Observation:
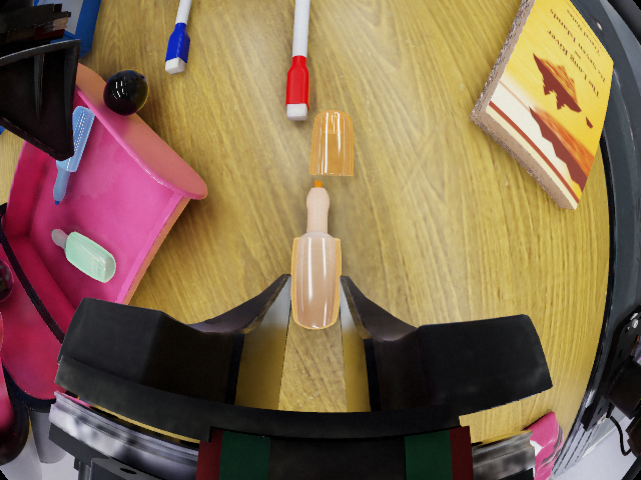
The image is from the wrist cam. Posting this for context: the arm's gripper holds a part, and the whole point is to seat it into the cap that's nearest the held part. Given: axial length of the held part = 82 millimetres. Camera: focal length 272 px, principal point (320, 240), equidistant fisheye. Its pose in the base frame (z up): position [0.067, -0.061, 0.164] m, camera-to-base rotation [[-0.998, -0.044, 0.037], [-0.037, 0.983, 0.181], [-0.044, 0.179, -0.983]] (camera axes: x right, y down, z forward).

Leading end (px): (318, 180)
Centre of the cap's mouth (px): (331, 174)
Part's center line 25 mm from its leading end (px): (317, 223)
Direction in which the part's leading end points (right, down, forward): [0.02, -0.99, 0.11]
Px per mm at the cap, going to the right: 1.8
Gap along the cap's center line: 3 mm
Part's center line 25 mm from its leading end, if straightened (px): (316, 223)
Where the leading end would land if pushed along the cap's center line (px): (318, 174)
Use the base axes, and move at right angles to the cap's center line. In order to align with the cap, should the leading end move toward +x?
No
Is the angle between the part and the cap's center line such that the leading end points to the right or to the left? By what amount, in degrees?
1° left
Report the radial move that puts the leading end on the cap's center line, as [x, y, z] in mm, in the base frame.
[-7.0, 0.0, -1.0]
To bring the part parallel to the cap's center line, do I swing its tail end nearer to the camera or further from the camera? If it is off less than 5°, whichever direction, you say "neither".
Further
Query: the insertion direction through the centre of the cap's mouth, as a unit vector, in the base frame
[0.00, -1.00, 0.00]
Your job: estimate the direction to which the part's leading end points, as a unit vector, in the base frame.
[0.03, -0.96, -0.29]
